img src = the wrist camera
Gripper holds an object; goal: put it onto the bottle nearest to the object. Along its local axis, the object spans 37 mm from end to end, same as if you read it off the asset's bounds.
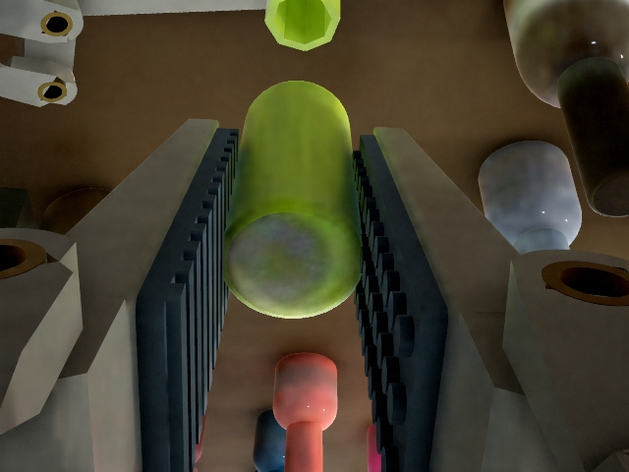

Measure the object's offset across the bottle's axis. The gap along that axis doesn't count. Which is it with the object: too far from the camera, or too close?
Too far from the camera, 6.1 mm.
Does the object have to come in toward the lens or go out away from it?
in
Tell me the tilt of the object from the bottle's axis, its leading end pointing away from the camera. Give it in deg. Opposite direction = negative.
16
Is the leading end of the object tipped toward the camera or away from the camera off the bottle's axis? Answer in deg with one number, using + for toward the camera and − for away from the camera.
-16
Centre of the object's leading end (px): [297, 128]
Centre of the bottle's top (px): [302, 19]
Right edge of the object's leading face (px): [349, 130]
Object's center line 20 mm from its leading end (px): [294, 193]
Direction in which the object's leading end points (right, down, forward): [0.00, -0.57, 0.82]
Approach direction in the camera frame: [0.02, -0.78, 0.63]
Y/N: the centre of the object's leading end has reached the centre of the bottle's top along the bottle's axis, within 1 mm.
No
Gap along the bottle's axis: 20.5 mm
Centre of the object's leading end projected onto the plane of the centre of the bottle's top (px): [300, 49]
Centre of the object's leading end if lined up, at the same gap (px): [298, 98]
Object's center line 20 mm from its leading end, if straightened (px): [292, 224]
